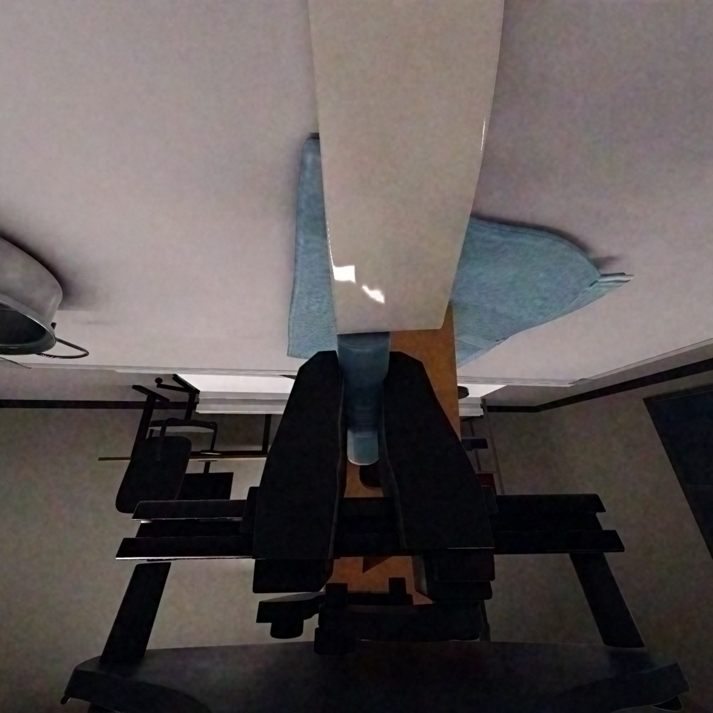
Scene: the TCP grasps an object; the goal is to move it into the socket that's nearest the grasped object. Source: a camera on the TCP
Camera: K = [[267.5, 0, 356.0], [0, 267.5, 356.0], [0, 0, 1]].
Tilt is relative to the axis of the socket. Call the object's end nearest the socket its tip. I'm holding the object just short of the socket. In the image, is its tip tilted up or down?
Down
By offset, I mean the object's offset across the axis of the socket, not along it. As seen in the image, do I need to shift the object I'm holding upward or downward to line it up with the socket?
downward
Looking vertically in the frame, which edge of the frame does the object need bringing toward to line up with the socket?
The bottom edge
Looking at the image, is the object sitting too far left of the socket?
Yes
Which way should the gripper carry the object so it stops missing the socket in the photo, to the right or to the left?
It should carry it to the right.
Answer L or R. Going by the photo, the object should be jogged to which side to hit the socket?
R
